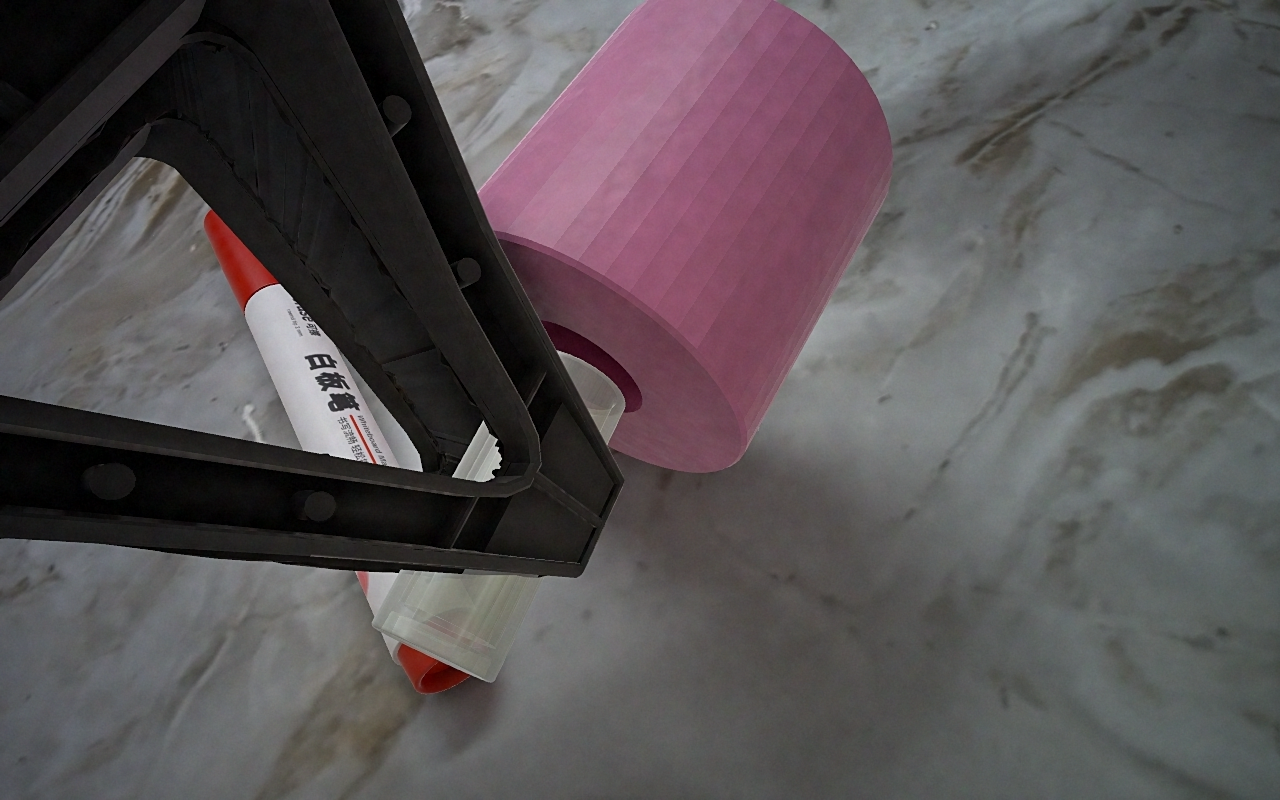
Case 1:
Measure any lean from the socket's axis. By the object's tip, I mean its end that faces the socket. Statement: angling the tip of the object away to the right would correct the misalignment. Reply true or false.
true
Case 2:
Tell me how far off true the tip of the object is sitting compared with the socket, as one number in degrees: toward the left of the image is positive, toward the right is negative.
6°
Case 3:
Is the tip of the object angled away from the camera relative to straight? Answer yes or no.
yes
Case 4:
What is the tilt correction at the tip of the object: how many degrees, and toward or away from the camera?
3° toward the camera
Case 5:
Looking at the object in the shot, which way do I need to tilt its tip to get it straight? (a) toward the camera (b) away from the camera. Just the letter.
a
